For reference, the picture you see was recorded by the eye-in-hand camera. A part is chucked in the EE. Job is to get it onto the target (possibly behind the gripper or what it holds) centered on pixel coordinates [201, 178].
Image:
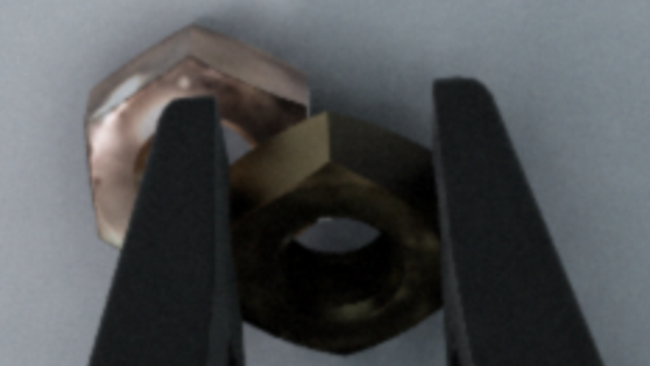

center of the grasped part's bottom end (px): (335, 203)
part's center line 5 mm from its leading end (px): (337, 248)
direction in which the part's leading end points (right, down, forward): [-0.01, -0.58, 0.81]
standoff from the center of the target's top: 2.5 mm
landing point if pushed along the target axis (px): (334, 188)
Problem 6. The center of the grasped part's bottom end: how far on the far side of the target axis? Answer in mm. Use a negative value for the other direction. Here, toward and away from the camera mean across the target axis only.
+0.7
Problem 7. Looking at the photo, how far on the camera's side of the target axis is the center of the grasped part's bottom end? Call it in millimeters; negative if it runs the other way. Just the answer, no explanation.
-0.7
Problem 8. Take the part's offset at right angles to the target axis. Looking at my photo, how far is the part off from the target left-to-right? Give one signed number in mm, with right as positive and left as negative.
+9.4 mm
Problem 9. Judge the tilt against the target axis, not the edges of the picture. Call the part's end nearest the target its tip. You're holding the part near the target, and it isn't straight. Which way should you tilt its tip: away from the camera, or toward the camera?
away
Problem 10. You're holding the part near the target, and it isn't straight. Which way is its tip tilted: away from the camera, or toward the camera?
toward
